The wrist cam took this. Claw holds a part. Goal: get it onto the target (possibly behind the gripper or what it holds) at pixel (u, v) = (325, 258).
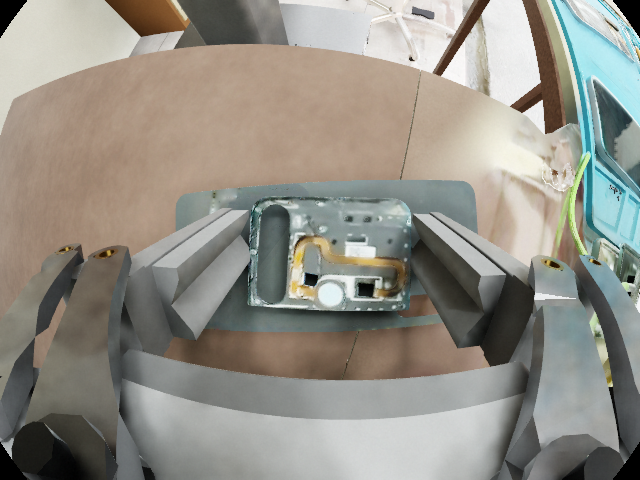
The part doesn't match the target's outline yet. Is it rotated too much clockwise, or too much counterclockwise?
It's rotated too much clockwise.

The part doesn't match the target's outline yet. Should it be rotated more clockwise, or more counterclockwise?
It should be rotated more counterclockwise.

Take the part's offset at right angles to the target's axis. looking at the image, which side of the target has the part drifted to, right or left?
right

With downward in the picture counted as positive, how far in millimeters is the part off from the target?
-2.7 mm

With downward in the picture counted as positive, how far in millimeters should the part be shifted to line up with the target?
+2.7 mm

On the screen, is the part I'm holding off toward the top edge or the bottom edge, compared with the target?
top
